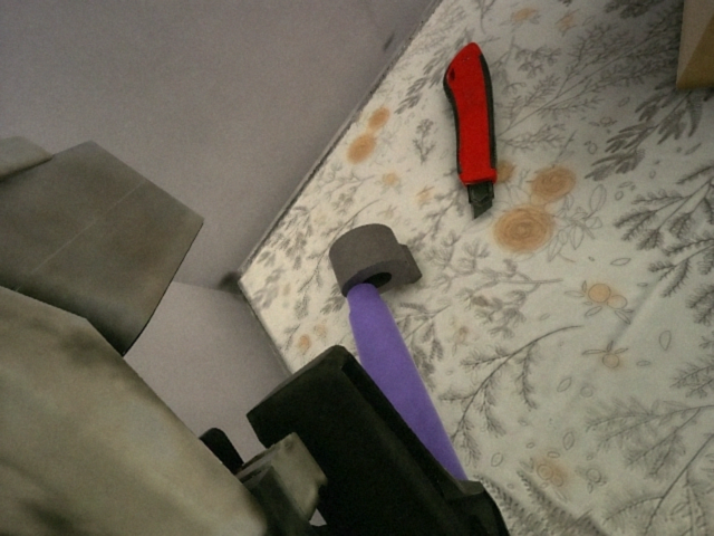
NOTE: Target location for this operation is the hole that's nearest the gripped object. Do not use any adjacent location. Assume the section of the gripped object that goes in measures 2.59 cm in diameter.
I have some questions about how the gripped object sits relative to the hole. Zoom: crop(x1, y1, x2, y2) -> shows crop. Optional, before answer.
crop(260, 240, 430, 410)
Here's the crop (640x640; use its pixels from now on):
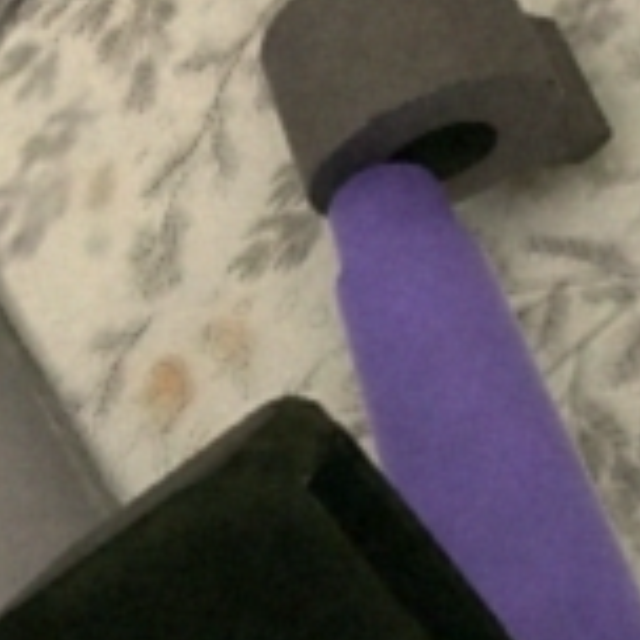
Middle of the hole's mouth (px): (439, 156)
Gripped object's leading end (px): (384, 204)
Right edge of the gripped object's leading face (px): (439, 182)
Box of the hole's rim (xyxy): [380, 121, 497, 189]
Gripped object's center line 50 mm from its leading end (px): (456, 401)
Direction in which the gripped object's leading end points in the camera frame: [-0.24, -0.62, 0.75]
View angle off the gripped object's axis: 47 degrees
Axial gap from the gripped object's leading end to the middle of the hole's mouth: 5.0 mm
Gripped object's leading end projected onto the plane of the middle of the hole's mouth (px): (376, 183)
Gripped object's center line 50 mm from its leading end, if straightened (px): (473, 434)
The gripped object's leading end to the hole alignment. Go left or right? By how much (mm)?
Right, 14.4 mm
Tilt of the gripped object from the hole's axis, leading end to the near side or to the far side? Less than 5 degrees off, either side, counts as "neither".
Far side
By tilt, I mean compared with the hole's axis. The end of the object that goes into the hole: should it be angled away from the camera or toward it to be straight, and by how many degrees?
Toward the camera, 20°
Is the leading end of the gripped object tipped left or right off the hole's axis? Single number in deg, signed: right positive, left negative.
0
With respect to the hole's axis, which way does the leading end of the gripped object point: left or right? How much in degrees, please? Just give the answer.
0 degrees
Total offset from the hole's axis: 14.4 mm
